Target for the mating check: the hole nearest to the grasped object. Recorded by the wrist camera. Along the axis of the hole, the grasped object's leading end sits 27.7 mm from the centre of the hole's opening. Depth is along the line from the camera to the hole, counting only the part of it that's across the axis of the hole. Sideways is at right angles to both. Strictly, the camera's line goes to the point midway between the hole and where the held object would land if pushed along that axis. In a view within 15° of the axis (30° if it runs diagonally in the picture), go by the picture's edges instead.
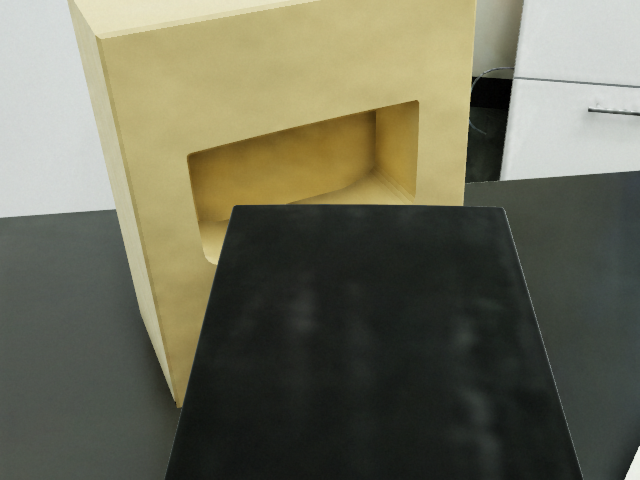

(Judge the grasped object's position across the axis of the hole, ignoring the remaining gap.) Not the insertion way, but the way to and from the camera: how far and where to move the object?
3 mm closer to the camera

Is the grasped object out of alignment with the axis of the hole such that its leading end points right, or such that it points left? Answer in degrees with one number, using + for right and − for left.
+23

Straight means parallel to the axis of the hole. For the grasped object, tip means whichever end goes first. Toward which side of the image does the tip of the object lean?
Right

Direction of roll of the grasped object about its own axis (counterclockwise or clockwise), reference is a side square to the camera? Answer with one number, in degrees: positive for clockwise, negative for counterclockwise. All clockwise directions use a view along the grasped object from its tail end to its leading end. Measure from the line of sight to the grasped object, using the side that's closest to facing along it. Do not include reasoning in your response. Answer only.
0

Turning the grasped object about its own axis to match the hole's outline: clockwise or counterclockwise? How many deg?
counterclockwise, 1°
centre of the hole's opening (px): (312, 187)
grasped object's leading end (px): (366, 262)
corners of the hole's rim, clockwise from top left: (185, 152), (419, 97), (416, 216), (206, 277)
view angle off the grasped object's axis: 36°
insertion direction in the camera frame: [-0.40, -0.49, 0.77]
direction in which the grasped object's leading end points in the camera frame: [0.05, -0.57, 0.82]
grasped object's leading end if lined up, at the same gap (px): (366, 246)
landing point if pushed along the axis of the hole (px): (313, 202)
